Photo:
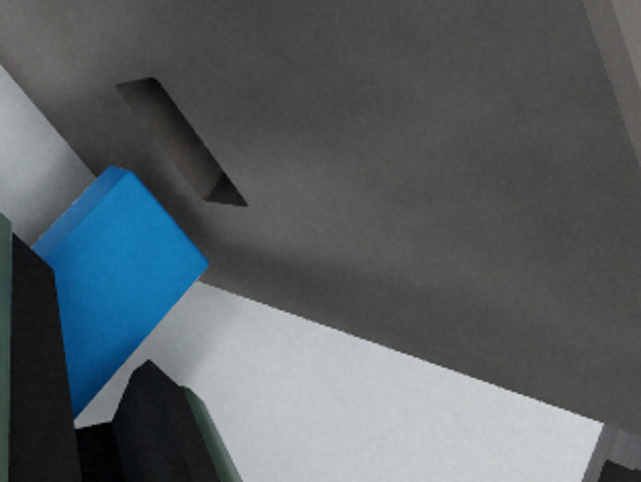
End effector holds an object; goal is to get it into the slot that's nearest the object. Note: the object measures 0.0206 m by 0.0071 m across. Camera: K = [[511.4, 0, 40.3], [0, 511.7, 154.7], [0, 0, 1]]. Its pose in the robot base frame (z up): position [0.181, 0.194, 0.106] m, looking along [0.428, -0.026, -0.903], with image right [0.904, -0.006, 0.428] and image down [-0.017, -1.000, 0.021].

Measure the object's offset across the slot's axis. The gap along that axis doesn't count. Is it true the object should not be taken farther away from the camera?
Yes
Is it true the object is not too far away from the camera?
No
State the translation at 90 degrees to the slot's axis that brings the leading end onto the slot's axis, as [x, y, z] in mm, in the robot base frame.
[-7.6, 7.9, 10.4]
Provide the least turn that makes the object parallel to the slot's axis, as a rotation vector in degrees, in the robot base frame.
[-5, 6, -1]
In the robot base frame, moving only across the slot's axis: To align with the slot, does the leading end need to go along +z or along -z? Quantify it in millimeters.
+z, 10 mm
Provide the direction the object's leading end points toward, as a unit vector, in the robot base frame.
[0.71, 0.69, 0.13]
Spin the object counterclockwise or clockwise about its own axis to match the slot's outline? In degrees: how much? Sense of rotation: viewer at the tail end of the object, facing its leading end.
Clockwise, 2 deg
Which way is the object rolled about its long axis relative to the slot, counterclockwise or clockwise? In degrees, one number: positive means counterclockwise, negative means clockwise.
2
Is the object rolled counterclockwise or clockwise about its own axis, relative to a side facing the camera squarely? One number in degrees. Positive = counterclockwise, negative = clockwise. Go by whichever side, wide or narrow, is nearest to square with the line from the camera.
-31
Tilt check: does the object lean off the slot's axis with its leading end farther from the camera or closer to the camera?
Closer
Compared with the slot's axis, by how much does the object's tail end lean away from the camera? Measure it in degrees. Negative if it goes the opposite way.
7
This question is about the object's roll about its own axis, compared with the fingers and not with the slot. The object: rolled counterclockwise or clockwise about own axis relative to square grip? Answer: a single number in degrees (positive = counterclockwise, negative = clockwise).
-2
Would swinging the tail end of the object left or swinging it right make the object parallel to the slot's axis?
Right
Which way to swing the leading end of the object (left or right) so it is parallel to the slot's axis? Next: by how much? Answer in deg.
Left, 4 deg
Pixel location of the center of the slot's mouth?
(181, 145)
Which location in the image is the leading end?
(161, 213)
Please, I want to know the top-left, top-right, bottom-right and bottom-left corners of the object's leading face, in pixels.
(109, 163), (132, 168), (212, 264), (185, 251)
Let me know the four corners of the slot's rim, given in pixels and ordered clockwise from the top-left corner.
(113, 84), (155, 76), (250, 207), (201, 200)
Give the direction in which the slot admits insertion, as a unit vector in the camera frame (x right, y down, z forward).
[0.65, -0.70, 0.29]
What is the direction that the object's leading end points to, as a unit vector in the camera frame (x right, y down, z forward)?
[0.69, -0.70, 0.17]
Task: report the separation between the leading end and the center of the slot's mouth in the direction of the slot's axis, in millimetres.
4 mm
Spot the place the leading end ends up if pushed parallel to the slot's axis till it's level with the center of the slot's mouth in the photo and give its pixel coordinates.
(174, 196)
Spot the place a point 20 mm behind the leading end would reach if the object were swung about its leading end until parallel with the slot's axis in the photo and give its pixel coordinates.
(78, 318)
